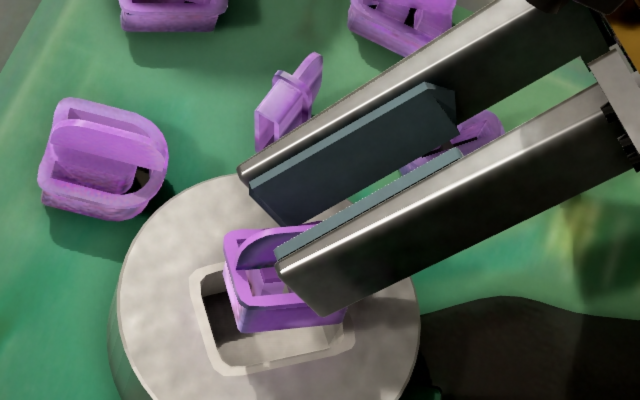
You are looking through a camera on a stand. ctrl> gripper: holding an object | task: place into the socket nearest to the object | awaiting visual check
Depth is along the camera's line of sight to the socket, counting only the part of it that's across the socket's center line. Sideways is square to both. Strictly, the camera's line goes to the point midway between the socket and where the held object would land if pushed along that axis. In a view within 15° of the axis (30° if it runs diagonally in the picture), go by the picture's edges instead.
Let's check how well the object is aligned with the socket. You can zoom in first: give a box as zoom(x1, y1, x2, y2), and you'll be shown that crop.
zoom(190, 130, 460, 400)
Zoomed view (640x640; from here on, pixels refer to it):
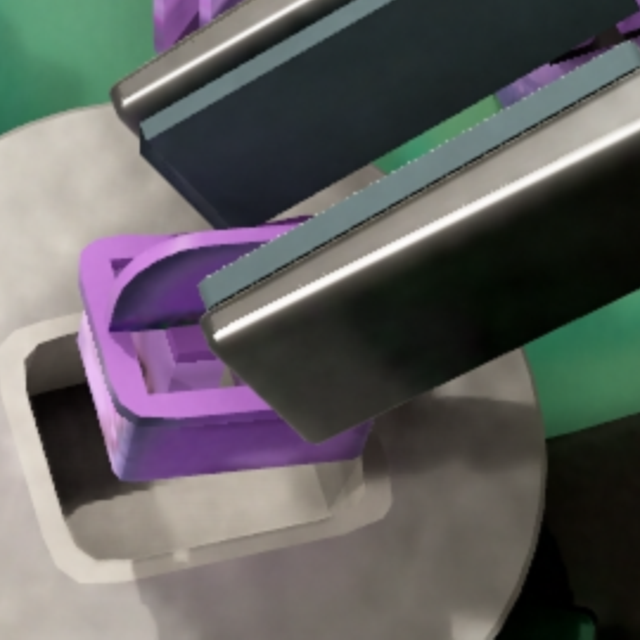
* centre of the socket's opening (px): (194, 423)
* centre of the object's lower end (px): (218, 390)
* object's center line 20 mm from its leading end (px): (258, 255)
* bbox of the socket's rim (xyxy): [10, 282, 377, 571]
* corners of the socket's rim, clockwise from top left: (10, 340), (304, 282), (377, 507), (79, 571)
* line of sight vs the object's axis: 39°
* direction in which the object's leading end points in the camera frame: [-0.19, 0.64, 0.74]
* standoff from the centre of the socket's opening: 8 mm
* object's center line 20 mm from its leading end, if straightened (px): (264, 300)
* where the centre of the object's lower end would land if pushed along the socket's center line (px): (201, 424)
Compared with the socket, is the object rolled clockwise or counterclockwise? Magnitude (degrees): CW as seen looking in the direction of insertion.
clockwise, 5°
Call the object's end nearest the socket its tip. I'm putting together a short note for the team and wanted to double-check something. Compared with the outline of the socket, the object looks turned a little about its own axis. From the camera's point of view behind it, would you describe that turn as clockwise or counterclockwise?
Clockwise
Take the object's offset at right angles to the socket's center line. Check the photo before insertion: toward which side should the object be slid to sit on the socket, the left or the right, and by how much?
The left, 1 mm
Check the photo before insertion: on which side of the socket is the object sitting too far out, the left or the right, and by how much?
The right, 1 mm
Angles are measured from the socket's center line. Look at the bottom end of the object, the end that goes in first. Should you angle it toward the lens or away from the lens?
away
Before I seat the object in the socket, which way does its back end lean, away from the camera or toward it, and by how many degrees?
Away from the camera, by 12 degrees.
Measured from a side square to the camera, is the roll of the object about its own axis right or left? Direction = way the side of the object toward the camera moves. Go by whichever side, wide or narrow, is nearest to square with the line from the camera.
right
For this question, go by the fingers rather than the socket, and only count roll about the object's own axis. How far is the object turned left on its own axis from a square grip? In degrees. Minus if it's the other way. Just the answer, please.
+4
